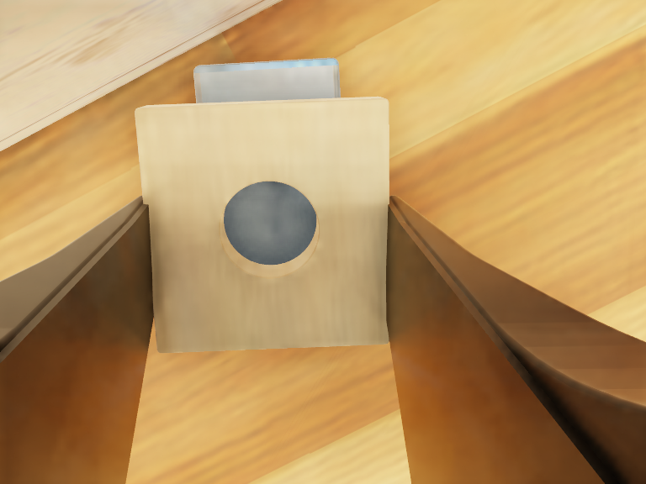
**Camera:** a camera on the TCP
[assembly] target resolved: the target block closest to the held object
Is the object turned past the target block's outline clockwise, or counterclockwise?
clockwise
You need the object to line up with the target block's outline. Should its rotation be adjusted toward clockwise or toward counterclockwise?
It should be adjusted toward counterclockwise.
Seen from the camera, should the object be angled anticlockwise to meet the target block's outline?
Yes
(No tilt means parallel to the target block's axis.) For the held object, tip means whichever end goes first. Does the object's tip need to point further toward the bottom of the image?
Yes
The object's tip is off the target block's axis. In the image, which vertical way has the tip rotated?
Up
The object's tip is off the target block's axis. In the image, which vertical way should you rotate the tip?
Down
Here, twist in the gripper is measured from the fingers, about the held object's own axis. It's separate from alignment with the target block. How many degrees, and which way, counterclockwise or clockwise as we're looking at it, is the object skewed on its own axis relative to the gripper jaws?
2 degrees counterclockwise
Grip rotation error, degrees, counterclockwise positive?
+2°
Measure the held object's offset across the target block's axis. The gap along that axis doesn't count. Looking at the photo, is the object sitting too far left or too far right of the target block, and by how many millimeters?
Too far left, 0.9 mm
